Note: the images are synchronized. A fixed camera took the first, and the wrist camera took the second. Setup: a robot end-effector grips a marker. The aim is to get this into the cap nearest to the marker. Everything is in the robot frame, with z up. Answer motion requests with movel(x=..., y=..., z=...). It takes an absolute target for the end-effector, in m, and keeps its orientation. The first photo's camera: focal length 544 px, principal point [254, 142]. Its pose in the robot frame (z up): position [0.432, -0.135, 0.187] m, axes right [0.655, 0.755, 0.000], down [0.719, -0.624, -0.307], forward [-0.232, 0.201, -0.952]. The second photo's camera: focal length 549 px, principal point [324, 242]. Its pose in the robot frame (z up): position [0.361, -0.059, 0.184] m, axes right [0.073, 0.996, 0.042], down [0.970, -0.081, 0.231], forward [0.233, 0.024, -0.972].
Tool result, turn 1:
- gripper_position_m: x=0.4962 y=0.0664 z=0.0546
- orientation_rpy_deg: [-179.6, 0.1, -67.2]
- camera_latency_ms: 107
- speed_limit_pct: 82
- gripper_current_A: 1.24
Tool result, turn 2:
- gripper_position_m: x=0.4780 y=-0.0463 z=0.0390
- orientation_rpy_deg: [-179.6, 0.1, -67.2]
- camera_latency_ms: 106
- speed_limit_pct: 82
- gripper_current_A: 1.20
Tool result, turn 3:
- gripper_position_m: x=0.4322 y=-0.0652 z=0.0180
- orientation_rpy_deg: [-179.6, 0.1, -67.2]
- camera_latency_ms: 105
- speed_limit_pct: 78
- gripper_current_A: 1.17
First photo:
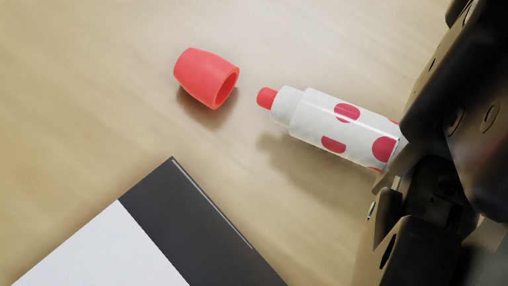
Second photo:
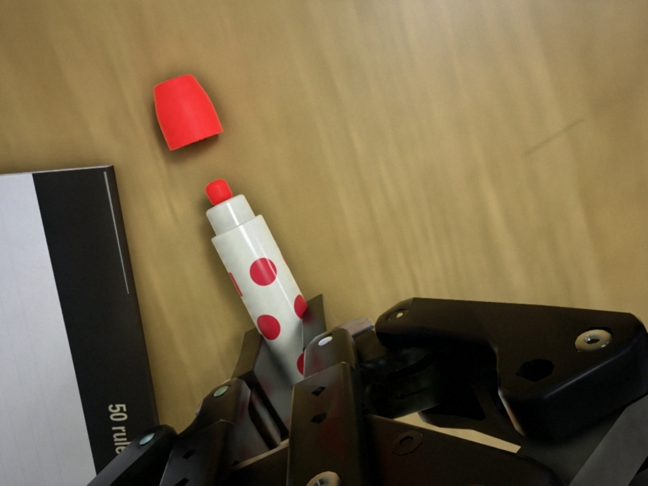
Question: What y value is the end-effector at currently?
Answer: -0.0652 m
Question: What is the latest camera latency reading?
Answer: 105 ms
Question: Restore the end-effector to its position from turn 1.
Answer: movel(x=0.4962, y=0.0664, z=0.0546)
